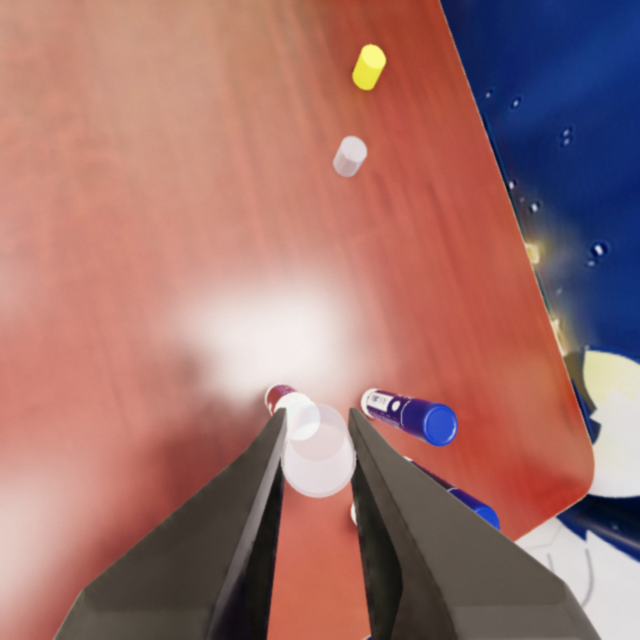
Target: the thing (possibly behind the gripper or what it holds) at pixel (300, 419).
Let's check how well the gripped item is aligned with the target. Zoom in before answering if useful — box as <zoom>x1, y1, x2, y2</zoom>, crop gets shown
<zoom>250, 370, 380, 500</zoom>
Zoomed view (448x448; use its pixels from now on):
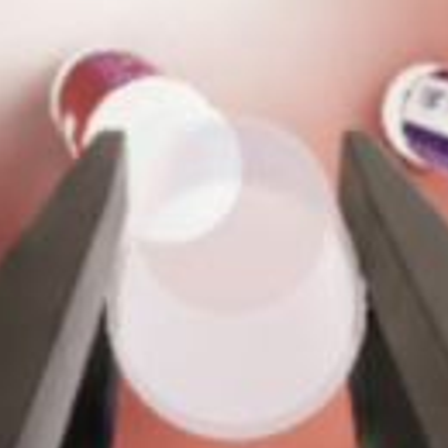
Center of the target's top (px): (174, 169)
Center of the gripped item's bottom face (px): (232, 219)
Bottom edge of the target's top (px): (173, 243)
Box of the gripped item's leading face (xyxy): [128, 114, 335, 324]
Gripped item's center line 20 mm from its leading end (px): (236, 290)
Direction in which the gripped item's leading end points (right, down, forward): [-0.03, 0.02, 1.00]
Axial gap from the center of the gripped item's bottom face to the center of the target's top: 41.1 mm
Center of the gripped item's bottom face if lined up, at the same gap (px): (239, 237)
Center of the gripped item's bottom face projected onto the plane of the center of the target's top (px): (168, 155)
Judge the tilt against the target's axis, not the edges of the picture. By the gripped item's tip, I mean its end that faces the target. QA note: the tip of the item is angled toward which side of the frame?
Right
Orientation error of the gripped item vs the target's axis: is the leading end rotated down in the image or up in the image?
Up
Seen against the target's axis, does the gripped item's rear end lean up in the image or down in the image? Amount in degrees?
Down, 6°
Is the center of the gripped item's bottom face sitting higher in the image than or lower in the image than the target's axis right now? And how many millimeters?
Higher, 2.2 mm
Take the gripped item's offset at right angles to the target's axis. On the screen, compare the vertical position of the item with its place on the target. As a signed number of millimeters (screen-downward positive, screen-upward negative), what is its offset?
-2.2 mm
